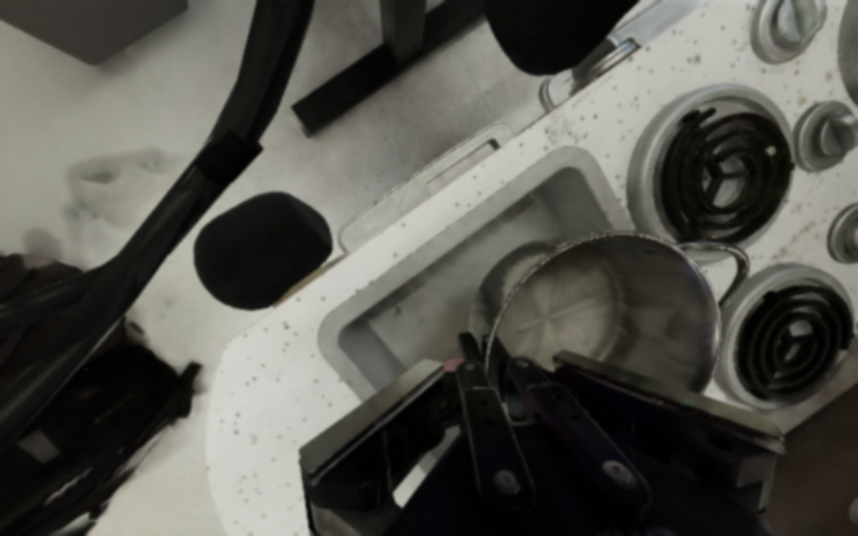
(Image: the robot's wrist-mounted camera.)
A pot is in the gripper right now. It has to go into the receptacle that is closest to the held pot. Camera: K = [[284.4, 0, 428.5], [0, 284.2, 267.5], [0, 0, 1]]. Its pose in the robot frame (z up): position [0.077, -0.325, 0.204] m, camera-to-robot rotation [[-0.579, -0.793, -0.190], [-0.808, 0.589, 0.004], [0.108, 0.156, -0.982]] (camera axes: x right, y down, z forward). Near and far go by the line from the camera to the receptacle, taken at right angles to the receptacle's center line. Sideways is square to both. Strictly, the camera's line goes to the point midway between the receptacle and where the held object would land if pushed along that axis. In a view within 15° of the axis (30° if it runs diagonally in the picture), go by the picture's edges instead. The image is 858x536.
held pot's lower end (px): (545, 317)
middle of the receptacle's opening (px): (507, 328)
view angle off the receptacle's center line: 30°
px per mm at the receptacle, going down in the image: 1.3
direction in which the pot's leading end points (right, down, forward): [-0.11, -0.17, 0.98]
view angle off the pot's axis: 34°
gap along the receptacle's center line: 22.5 mm
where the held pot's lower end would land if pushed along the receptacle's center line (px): (531, 308)
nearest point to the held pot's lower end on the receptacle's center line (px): (518, 340)
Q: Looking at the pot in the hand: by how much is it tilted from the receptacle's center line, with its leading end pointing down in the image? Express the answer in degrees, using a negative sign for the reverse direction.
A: 0
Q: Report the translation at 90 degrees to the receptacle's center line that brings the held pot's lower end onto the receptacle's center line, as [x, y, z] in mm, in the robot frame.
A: [-1.9, 24.7, 0.0]
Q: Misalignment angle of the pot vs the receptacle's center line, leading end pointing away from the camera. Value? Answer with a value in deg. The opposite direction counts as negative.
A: -1
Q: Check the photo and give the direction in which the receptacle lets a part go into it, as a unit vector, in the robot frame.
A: [0.00, 0.00, -1.00]
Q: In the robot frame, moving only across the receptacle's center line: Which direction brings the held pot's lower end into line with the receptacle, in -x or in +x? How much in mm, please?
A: -x, 1.9 mm
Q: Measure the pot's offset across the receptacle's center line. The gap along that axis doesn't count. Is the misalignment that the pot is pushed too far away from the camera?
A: Yes
